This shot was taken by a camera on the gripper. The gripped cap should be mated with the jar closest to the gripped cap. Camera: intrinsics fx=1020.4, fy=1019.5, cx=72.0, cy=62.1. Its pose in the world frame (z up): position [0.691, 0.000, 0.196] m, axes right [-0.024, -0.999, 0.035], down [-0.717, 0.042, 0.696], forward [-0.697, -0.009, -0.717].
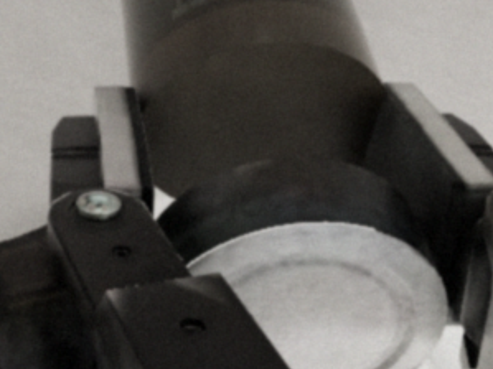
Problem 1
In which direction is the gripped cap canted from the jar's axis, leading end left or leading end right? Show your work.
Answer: Leading end at x=277, y=261
10 mm back along its center line: x=291, y=317
If it were straight, that would be at x=290, y=322
The difference has a component of 2.4 px right
At about 7.43 px/mm, that's 2.4 / 7.43 = 0.3 mm
Its tail end leans asin(0.3 / 10) = 2° that way, so its leading end points left
Final answer: left
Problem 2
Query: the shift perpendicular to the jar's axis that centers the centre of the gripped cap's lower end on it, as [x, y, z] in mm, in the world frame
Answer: [2.3, -1.3, 0.0]
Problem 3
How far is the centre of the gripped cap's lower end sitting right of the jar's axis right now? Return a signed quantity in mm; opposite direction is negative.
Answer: -1.8
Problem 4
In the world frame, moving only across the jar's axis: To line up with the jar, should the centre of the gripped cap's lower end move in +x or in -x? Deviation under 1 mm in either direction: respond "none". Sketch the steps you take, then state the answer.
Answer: Move right ≈ 1.8 mm, along [0.24, -0.97, 0.00]
Move away from the camera ≈ -1.9 mm, along [-0.97, -0.24, 0.00]
x: 1.8 × 0.24 + -1.9 × -0.97 = 2.3 mm
Final answer: +x
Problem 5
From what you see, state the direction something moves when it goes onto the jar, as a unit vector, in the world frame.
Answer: [0.00, 0.00, -1.00]
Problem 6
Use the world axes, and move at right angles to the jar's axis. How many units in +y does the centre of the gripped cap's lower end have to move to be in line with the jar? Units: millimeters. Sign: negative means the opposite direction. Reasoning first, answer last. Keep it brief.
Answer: Move right ≈ 1.8 mm, along [0.24, -0.97, 0.00]
Move away from the camera ≈ -1.9 mm, along [-0.97, -0.24, 0.00]
y: 1.8 × -0.97 + -1.9 × -0.24 = -1.3 mm
Final answer: -1.3
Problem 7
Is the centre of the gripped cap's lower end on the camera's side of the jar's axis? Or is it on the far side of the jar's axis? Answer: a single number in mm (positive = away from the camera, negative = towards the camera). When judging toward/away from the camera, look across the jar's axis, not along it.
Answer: 1.9
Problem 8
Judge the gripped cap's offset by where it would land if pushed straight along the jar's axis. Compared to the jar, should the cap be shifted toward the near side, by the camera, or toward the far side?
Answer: Toward the near side, 1.9 mm.
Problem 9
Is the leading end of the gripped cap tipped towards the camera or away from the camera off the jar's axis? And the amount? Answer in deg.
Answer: 7° away
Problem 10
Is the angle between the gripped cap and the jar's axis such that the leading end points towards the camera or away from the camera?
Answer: away
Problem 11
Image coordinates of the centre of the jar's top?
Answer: x=261, y=135
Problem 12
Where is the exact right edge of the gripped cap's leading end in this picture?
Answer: x=419, y=232
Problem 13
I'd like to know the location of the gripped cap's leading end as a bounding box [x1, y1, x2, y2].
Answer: [137, 157, 418, 349]
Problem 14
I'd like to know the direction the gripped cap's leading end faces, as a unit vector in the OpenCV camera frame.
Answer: [-0.04, -0.60, 0.80]
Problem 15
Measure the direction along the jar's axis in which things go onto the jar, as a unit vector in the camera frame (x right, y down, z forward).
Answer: [-0.04, -0.70, 0.72]
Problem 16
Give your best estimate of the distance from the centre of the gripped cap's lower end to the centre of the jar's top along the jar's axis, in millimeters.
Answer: 22.2
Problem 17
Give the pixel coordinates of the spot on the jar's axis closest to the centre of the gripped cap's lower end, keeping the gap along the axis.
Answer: x=287, y=251
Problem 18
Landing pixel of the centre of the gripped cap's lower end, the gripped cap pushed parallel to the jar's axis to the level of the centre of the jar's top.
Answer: x=252, y=145
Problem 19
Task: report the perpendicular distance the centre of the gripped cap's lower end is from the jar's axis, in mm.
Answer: 2.6
